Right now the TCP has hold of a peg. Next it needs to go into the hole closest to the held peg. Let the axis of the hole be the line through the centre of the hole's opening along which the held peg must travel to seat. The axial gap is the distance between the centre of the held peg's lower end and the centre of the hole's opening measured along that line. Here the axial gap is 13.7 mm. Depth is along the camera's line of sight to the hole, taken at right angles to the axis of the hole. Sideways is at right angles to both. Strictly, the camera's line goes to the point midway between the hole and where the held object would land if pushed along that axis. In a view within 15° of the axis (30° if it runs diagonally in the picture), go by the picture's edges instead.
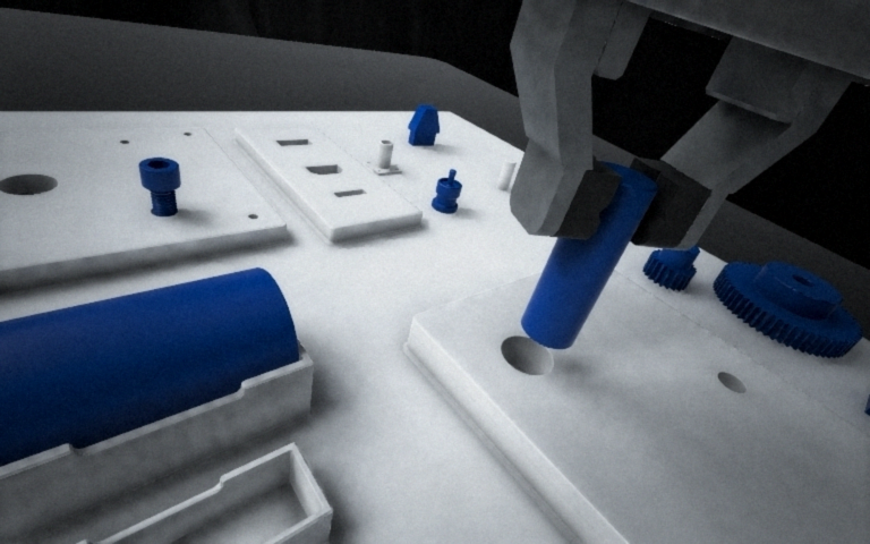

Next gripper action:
Shift the peg 0.2 cm left and 0.3 cm farther from the camera. Then guide it straight in.
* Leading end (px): (546, 330)
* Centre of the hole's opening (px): (527, 354)
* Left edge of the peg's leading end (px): (521, 318)
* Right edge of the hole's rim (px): (552, 366)
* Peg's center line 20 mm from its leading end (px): (574, 275)
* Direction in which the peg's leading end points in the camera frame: [-0.24, 0.81, 0.53]
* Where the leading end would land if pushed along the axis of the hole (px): (531, 363)
